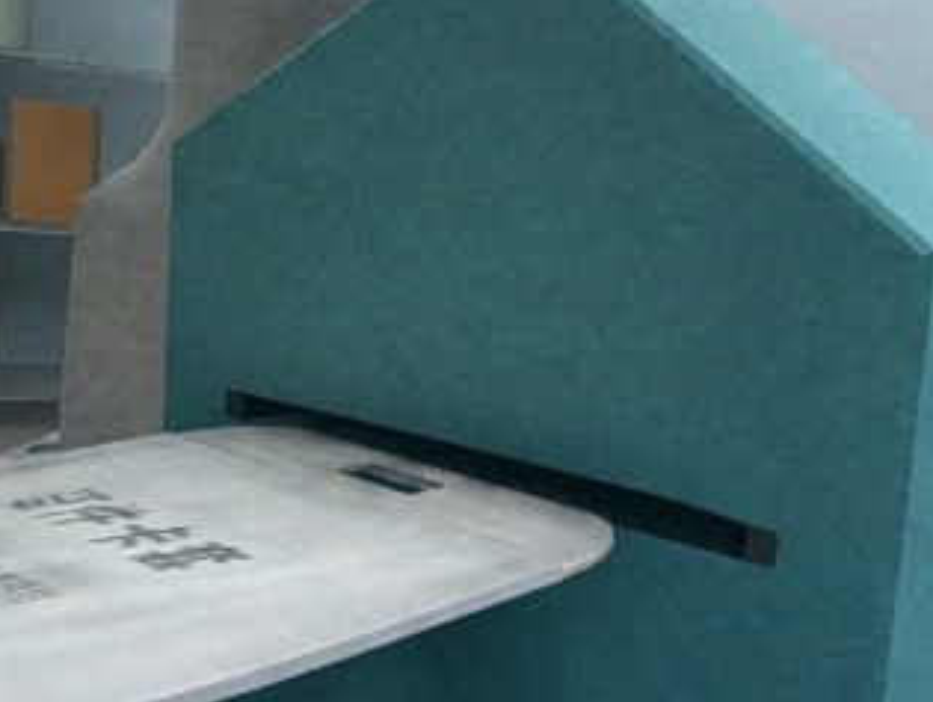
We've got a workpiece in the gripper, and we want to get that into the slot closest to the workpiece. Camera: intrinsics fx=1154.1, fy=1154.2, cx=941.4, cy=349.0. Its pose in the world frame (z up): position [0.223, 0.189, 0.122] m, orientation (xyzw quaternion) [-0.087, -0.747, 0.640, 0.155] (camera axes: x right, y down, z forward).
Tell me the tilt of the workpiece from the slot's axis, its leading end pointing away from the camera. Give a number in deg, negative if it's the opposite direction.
-11

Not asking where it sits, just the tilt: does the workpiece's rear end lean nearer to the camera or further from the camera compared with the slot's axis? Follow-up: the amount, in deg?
11° further

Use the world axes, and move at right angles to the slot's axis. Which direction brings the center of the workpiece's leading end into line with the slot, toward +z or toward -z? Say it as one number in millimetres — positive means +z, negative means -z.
-0.2

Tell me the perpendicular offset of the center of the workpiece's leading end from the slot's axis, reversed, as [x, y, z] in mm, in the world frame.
[0.1, -0.1, -0.2]

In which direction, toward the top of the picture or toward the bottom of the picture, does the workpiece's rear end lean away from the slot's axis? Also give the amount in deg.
1° down

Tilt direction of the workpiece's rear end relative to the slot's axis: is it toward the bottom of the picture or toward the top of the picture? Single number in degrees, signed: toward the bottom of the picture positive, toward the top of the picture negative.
1

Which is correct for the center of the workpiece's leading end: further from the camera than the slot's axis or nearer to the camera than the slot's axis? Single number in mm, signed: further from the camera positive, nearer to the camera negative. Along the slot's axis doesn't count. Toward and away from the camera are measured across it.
-0.2

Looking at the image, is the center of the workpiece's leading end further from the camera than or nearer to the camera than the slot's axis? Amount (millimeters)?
0.2 mm nearer

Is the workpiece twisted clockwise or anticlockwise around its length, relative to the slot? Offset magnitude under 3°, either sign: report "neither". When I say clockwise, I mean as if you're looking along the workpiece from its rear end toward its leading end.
anticlockwise

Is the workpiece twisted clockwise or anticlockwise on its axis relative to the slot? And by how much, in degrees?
4° anticlockwise

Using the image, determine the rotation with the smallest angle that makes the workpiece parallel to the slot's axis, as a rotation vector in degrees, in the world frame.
[4, -3, 9]
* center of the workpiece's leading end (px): (433, 470)
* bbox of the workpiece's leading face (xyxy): [288, 423, 622, 531]
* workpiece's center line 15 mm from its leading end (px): (249, 512)
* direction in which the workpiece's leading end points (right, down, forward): [0.56, -0.13, 0.82]
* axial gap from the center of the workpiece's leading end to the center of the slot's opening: 3.8 mm
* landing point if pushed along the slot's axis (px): (468, 463)
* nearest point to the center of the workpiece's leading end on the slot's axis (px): (432, 472)
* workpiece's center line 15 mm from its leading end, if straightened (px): (269, 504)
